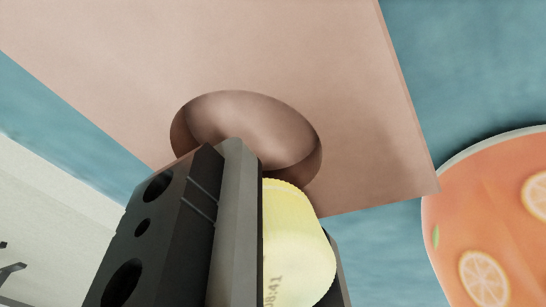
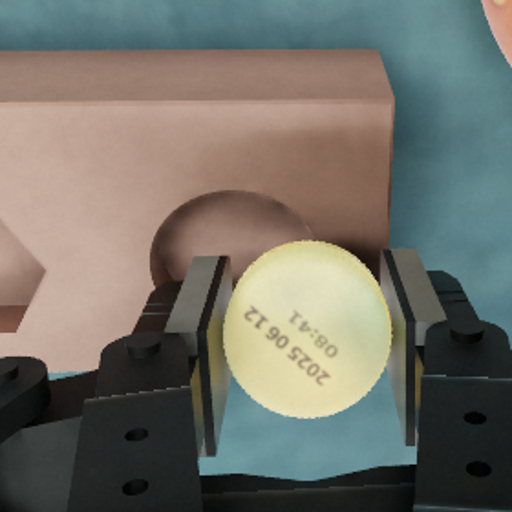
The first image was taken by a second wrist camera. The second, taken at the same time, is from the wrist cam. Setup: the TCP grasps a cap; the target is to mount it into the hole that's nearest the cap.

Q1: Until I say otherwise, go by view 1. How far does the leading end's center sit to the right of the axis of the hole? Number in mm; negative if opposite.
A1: 5

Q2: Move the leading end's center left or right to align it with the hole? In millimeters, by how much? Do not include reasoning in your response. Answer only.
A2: Left, 5 mm
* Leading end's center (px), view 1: x=252, y=228
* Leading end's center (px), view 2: x=307, y=318
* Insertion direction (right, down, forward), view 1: [0.11, -0.71, 0.69]
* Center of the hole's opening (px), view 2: x=235, y=266
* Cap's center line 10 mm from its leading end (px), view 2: x=307, y=328

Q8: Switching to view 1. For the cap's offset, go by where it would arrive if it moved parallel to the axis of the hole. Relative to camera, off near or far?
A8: Far

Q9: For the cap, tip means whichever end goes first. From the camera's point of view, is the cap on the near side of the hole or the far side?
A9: The far side.
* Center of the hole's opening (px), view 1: x=245, y=154

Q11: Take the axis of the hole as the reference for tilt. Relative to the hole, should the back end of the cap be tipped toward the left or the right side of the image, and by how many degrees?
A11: Toward the left side, 17 degrees

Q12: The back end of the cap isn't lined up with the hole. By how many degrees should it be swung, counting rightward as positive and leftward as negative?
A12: -17°

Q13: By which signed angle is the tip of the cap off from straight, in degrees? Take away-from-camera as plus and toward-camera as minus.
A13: +17°
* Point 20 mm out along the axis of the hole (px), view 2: x=228, y=324
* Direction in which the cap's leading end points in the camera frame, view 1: [-0.24, -0.53, 0.82]
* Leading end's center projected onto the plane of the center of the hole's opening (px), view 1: x=258, y=195
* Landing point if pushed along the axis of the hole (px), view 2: x=307, y=291
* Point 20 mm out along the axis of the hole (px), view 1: x=225, y=234
